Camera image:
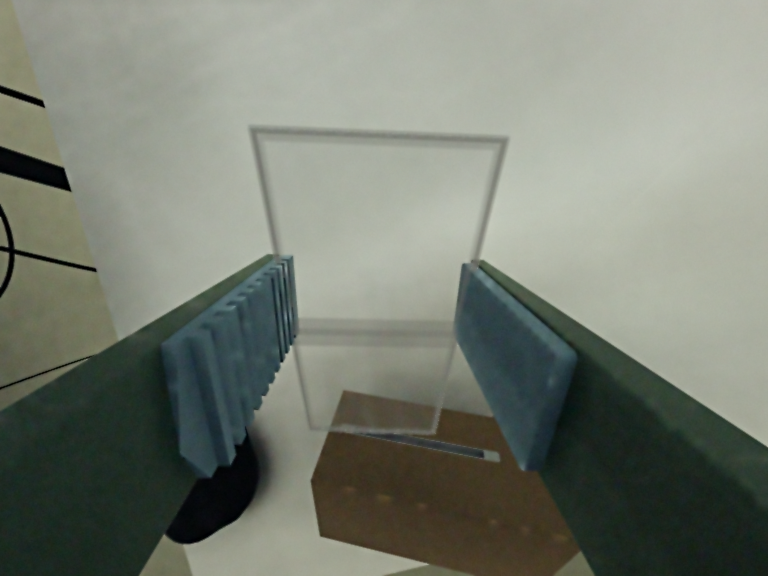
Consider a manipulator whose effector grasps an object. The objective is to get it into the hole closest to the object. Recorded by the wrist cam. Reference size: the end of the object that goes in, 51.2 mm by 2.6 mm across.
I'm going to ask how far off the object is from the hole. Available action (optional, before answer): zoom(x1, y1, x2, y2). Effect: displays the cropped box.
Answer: zoom(180, 60, 650, 530)
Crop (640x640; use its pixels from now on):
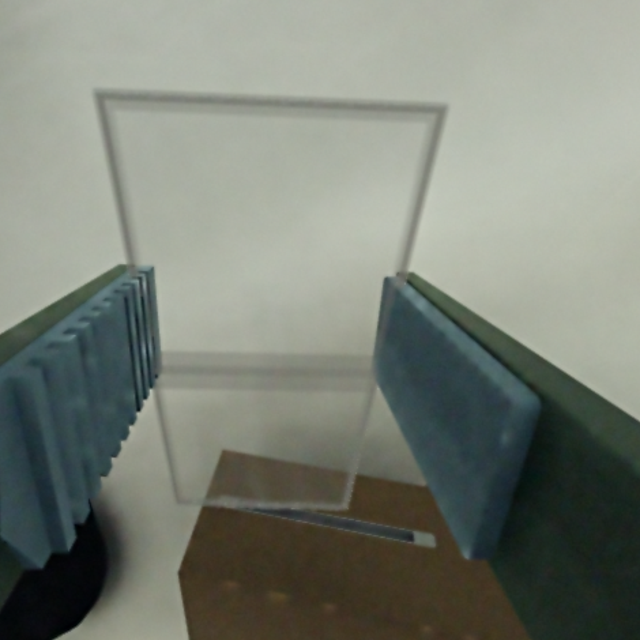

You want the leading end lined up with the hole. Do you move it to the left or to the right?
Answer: right

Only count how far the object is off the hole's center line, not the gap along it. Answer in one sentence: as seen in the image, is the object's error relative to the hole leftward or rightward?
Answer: Its error is leftward.

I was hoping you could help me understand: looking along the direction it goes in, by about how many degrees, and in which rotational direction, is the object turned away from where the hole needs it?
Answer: 10° counterclockwise

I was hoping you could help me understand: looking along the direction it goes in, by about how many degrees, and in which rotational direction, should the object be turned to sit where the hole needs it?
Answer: 10° clockwise

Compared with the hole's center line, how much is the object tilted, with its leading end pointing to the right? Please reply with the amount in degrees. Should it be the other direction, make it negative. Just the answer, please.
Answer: 0

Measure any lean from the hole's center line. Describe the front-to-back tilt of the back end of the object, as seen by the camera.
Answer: Leaning toward the camera

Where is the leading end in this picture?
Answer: (261, 506)

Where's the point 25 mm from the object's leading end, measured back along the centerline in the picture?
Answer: (263, 453)

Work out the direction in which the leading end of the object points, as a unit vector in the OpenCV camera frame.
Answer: [-0.04, 0.83, 0.56]

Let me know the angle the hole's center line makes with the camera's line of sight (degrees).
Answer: 31

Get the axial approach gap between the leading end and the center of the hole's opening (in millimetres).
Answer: 2

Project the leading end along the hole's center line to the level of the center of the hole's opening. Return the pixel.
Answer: (261, 510)

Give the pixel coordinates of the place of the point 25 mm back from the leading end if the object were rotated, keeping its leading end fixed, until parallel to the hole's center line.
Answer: (264, 450)

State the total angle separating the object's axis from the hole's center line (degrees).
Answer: 2
